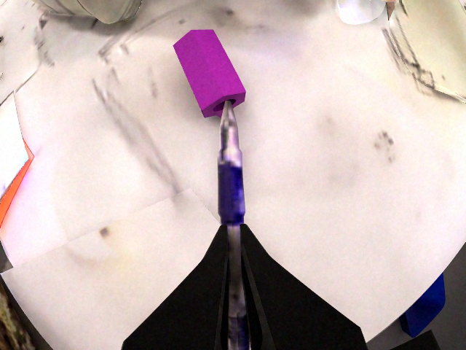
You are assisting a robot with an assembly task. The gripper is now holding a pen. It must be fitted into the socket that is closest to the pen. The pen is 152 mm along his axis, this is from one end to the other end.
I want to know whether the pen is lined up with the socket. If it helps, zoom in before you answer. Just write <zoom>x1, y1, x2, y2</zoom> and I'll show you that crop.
<zoom>180, 60, 310, 190</zoom>
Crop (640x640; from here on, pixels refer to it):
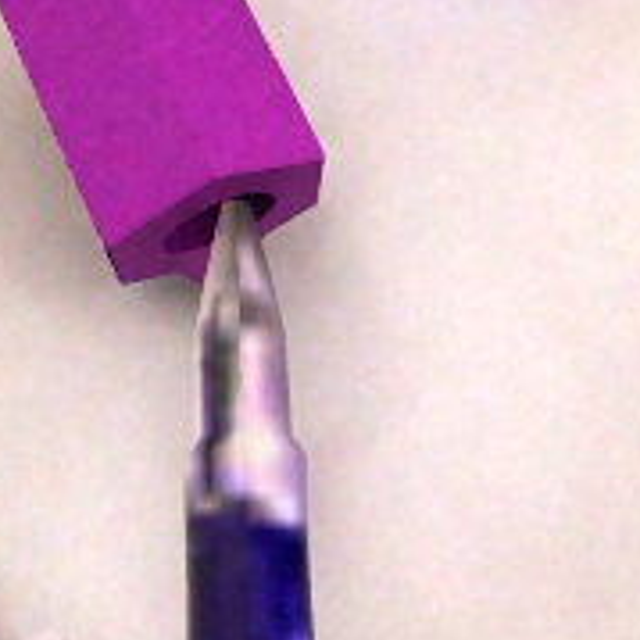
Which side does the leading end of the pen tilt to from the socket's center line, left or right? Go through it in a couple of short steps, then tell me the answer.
Leading end at (235,204)
30 mm back along its center line: (247,495)
If it were straight, that would be at (359,470)
The difference has a component of 111.6 px left
At about 10.21 px/mm, that's 111.6 / 10.21 = 10.9 mm
Its rear end leans asin(10.9 / 30) = 21° that way, so its leading end points right
Answer: right
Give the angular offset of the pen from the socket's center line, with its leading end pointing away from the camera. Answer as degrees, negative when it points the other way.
3
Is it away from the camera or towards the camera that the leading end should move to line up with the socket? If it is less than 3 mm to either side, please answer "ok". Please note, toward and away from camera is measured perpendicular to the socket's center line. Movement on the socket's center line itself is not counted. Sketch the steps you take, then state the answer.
Leading end at (235,204), socket at (219,224)
Gap along the axis ≈ 0.8 mm
Pushed straight in, it lands at (232,197)
Its miss has a component of 18.3 px towards the camera
Scale that way ≈ 2.97 px/mm
Offset = 18.3 / 2.97 = 6.2 mm
Answer: away
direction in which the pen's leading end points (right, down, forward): [-0.04, -1.00, 0.03]
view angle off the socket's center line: 72 degrees
